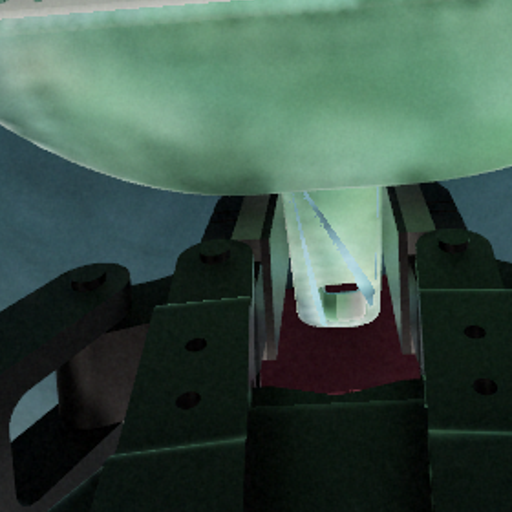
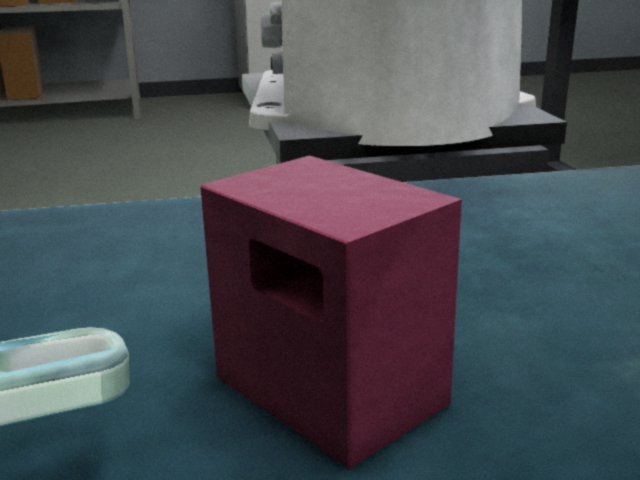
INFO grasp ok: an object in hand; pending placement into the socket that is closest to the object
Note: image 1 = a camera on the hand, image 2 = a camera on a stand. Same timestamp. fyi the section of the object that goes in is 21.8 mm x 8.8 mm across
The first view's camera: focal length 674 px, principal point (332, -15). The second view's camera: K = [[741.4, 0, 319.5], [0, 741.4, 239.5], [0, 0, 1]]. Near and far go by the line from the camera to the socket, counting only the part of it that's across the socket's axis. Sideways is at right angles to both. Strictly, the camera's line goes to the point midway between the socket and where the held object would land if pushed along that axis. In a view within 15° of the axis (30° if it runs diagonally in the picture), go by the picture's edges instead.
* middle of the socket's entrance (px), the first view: (323, 419)
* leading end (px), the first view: (340, 312)
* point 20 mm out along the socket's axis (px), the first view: (306, 388)
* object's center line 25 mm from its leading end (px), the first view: (338, 270)
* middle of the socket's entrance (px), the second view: (284, 279)
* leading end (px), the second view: (126, 356)
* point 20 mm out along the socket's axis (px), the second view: (213, 306)
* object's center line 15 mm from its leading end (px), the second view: (56, 370)
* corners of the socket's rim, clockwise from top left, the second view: (248, 236), (322, 269), (323, 324), (251, 287)
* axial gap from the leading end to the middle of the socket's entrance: 35.5 mm
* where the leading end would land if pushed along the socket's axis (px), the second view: (252, 304)
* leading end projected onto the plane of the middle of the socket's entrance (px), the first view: (365, 371)

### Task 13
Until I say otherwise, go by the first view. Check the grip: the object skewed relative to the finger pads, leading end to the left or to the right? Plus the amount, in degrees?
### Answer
0.2° left

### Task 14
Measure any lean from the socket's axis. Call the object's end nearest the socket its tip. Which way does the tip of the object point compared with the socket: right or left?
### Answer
Left

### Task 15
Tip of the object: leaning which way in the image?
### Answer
Left

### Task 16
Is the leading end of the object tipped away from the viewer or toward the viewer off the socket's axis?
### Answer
away

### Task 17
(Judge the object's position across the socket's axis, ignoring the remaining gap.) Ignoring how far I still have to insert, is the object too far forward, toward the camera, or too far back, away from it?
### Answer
It's too far back.

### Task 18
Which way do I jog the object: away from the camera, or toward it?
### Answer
toward
